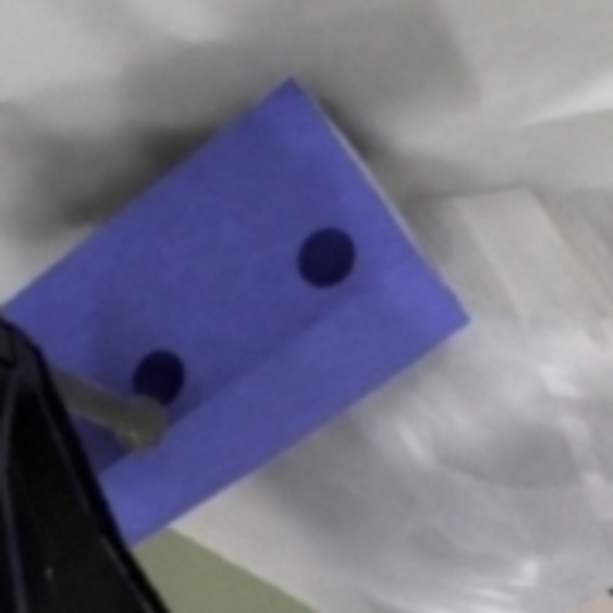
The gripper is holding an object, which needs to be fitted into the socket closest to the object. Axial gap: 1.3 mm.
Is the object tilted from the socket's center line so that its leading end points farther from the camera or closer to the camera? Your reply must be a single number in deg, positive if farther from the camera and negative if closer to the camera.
-1.5
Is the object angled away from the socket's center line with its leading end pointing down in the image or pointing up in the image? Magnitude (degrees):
1.0° down
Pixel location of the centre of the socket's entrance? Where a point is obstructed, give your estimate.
[158, 378]
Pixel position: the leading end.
[144, 425]
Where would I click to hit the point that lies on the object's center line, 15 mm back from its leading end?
[100, 405]
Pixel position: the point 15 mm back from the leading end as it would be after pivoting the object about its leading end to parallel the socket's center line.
[101, 407]
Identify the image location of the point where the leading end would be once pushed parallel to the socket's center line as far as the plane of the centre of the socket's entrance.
[148, 427]
